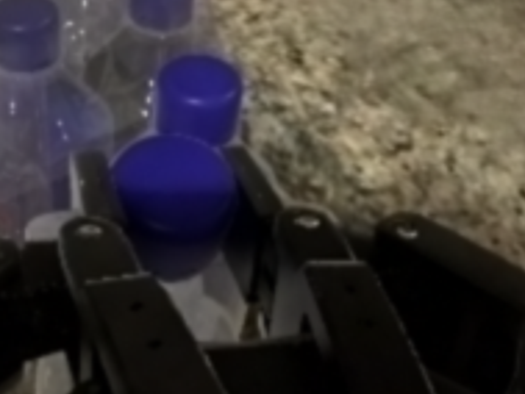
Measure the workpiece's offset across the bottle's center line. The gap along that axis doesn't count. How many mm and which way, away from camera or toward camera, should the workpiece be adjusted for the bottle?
5.3 mm toward the camera.
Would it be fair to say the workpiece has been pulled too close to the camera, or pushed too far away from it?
pushed
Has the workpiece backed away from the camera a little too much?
Yes
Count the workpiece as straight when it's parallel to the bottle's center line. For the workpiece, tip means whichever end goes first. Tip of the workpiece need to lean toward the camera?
Yes
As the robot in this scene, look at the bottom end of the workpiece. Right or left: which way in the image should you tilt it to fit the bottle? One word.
right
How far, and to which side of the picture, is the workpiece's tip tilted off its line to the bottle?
4.9° to the left
